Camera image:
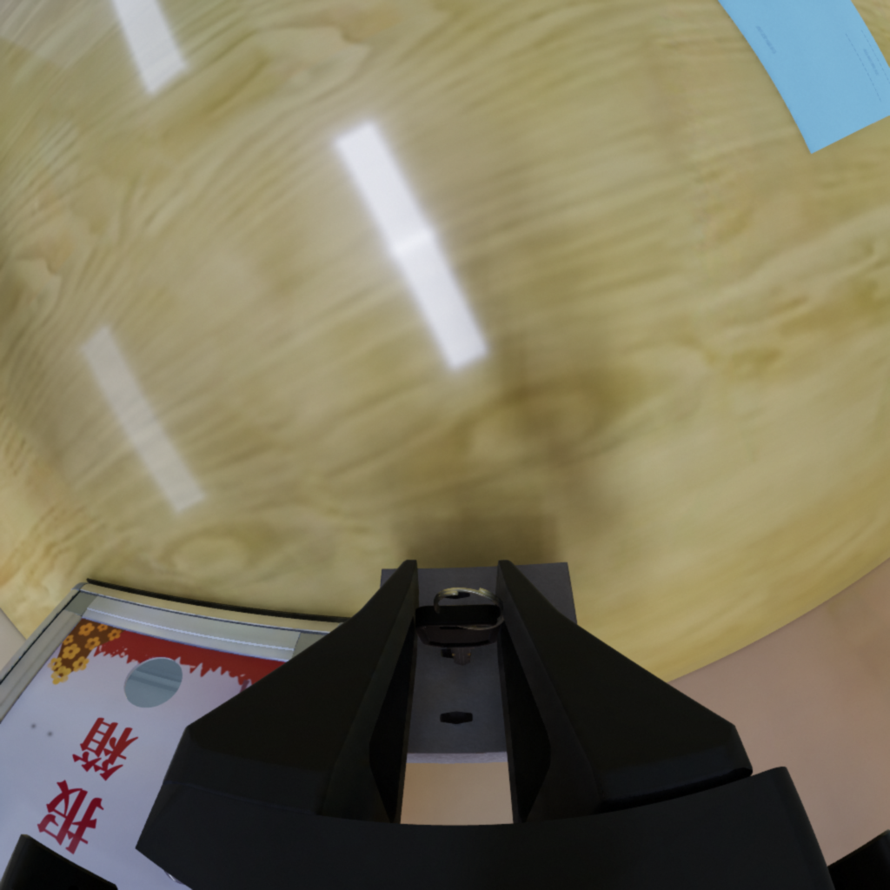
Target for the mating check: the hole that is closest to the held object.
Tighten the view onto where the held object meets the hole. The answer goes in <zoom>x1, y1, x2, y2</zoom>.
<zoom>410, 620, 510, 720</zoom>
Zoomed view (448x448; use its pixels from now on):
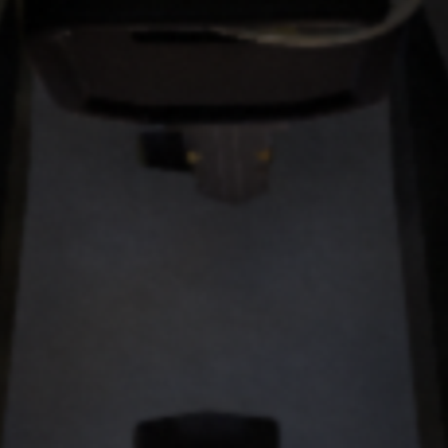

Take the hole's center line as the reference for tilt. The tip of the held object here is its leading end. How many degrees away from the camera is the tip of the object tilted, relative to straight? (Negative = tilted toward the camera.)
2°

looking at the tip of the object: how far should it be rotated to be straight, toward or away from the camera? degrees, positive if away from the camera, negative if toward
-2°
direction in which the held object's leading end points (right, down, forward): [0.06, 0.69, 0.72]
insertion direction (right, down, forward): [0.06, 0.71, 0.70]
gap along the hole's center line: 1.8 mm
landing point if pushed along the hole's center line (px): (234, 204)
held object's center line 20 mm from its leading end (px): (224, 112)
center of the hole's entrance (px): (205, 148)
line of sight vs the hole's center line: 19 degrees
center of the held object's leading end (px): (234, 196)

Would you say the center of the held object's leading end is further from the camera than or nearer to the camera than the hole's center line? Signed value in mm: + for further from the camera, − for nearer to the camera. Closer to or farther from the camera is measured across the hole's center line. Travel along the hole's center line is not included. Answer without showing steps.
-4.7
